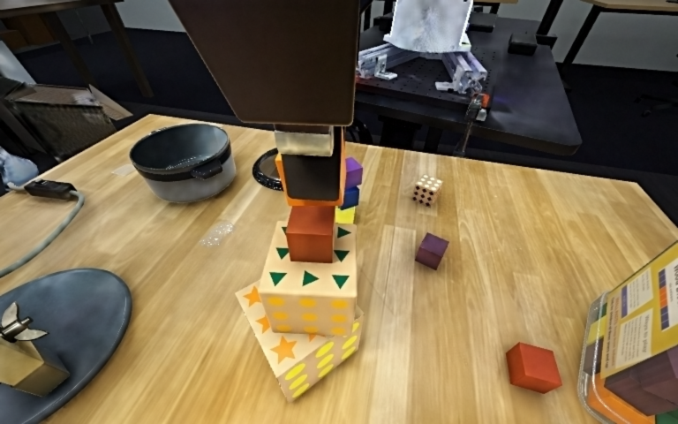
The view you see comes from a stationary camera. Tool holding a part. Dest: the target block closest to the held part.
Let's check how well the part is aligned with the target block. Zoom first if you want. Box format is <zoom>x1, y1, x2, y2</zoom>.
<zoom>280, 150, 410, 280</zoom>
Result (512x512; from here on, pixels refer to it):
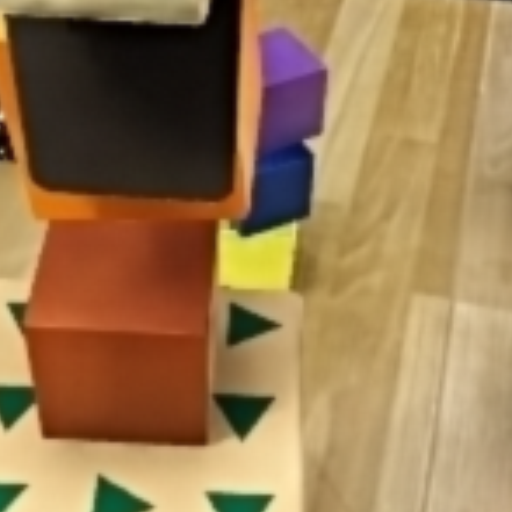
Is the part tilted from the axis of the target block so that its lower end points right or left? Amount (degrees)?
right, 6°
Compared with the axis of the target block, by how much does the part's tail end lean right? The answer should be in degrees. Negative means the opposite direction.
-6
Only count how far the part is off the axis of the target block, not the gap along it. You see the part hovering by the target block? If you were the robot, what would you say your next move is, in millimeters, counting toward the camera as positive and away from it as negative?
-2.8 mm
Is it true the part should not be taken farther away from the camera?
No
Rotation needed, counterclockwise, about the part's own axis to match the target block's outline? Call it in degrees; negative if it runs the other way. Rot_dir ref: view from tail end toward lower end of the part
2
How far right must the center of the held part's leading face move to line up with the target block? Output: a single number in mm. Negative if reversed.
-4.6
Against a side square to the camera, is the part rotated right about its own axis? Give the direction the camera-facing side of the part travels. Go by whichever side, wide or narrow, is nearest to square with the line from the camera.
no
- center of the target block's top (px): [126, 260]
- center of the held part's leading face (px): [154, 151]
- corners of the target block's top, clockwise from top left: [53, 195], [220, 203], [208, 334], [19, 325]
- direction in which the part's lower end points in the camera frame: [0.09, 0.71, 0.69]
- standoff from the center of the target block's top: 21.4 mm
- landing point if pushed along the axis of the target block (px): [160, 272]
